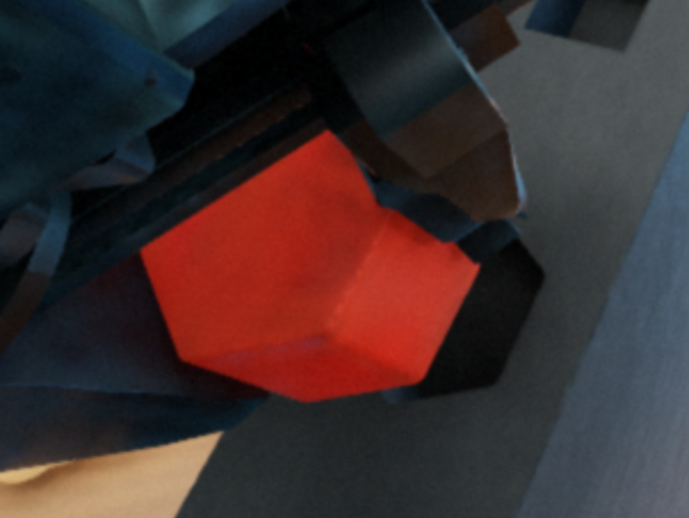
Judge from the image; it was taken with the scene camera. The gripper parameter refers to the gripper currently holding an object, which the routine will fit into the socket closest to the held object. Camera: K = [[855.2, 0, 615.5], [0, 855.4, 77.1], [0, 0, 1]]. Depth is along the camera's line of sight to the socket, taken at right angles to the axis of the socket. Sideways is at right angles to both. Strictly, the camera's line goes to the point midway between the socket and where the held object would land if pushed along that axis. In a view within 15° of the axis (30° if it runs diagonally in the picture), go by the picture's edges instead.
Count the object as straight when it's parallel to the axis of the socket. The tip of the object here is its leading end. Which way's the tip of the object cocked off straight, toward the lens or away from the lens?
Away
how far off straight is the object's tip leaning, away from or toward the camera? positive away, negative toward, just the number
+3°
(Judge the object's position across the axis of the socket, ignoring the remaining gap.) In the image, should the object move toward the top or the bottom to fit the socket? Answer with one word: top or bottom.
top
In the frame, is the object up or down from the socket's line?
It's down from the line in the frame.
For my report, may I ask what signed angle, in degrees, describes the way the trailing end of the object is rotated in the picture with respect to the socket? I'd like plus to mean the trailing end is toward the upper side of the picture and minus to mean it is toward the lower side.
+2°
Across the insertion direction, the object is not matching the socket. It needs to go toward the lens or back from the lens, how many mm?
Toward the lens, 1 mm.
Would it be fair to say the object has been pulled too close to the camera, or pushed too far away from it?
pushed
